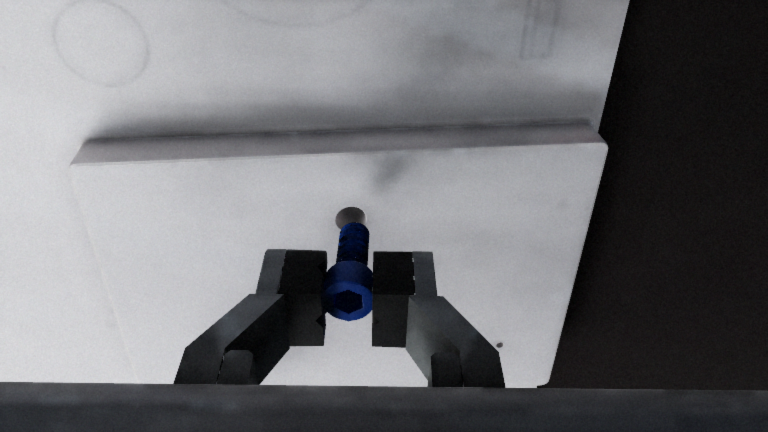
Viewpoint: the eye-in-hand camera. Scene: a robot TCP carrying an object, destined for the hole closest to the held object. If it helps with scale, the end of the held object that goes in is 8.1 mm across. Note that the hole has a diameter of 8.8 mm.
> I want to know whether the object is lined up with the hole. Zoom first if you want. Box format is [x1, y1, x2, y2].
[250, 100, 450, 300]
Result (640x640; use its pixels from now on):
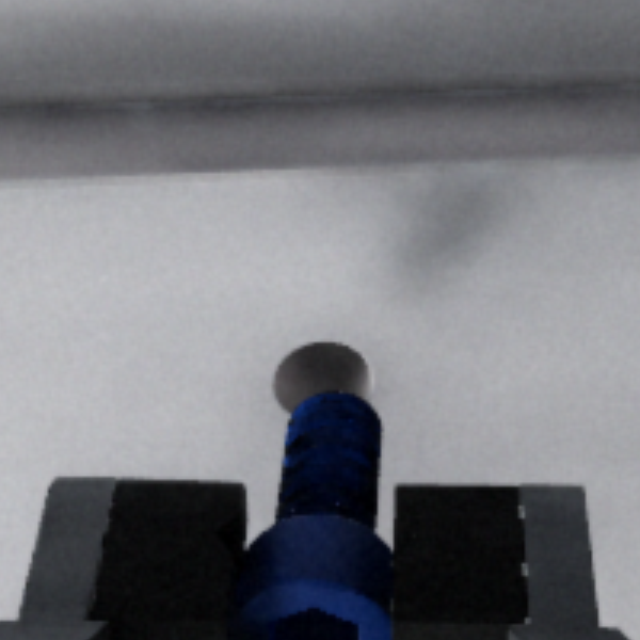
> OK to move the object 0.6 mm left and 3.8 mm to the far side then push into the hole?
Not yet. Swing the object's rear end 7° right, pivoting on its leading end. Then make that move, and slide it straight in.
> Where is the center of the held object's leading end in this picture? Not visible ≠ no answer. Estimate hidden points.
[334, 426]
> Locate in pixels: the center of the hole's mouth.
[323, 383]
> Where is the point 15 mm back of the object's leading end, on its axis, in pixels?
[324, 534]
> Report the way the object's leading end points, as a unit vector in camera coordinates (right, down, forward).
[0.01, -0.55, 0.83]
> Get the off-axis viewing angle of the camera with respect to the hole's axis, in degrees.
35°
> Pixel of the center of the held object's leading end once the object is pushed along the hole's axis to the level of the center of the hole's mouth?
[325, 349]
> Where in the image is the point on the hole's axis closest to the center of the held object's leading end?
[332, 462]
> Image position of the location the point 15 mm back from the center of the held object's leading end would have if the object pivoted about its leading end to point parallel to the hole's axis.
[348, 537]
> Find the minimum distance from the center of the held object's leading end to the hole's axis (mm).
3.9 mm
